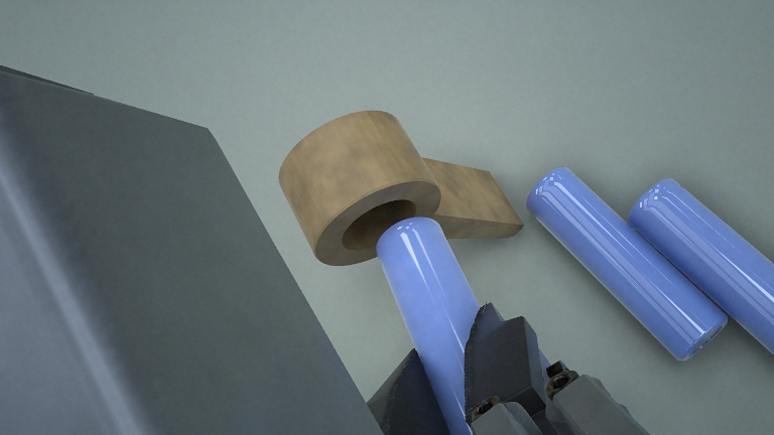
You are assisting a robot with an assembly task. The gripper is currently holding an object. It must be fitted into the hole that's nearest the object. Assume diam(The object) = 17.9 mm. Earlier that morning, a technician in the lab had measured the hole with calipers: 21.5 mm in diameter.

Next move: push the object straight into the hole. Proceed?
No. Tilt the object's rear end 4° right and 14° to the far side, pivoting on its leading end. Move the object 5 mm left and 3 mm to the near side. Then guide it straight in.
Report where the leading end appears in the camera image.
(407, 238)
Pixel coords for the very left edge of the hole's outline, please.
(343, 245)
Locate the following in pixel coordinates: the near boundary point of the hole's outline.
(370, 209)
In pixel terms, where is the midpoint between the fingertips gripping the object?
(458, 333)
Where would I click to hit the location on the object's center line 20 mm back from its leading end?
(434, 298)
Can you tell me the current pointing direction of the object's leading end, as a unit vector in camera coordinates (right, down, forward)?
[-0.31, -0.72, 0.62]
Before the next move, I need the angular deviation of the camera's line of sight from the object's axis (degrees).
53
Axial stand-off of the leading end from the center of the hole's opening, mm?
6 mm
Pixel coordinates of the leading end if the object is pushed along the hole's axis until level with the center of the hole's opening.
(397, 221)
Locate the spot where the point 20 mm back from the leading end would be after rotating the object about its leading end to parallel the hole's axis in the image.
(444, 302)
